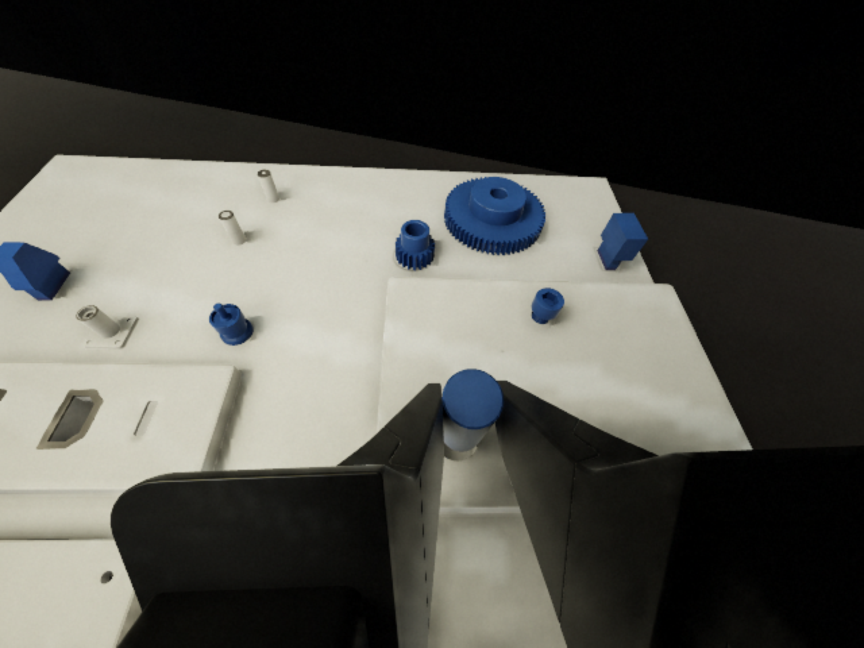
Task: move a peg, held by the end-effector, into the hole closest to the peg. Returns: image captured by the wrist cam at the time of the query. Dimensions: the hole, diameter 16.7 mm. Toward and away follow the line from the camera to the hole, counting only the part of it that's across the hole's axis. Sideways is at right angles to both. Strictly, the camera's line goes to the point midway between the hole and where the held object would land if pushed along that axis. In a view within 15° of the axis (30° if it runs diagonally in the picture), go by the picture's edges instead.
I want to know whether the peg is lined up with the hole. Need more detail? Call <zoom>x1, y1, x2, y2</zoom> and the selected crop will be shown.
<zoom>400, 320, 580, 500</zoom>
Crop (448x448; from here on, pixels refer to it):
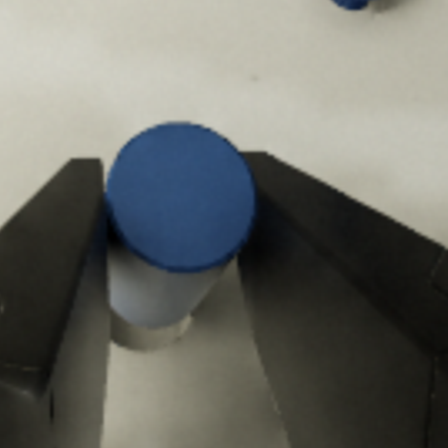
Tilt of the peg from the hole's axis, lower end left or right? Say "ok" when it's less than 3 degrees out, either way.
ok
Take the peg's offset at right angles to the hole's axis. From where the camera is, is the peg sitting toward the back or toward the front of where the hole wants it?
back
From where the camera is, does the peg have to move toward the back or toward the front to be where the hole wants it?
front
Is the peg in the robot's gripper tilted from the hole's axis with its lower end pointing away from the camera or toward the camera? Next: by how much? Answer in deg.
Away, 8.3 degrees
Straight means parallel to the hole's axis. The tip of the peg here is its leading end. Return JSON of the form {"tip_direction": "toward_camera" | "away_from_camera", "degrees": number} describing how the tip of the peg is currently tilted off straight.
{"tip_direction": "away_from_camera", "degrees": 8.3}
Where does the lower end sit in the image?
[152, 274]
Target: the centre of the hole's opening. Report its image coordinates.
[141, 294]
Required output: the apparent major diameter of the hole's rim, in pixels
111 px
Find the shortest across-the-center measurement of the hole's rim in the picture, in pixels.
104 px
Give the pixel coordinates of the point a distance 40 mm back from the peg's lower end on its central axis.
[174, 213]
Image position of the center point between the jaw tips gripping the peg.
[154, 196]
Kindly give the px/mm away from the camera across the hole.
6.4
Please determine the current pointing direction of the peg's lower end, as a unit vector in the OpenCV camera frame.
[0.01, 0.44, 0.90]
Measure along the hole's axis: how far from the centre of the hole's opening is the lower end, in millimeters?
3.5 mm
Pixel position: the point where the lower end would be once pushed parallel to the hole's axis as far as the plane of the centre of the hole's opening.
[149, 281]
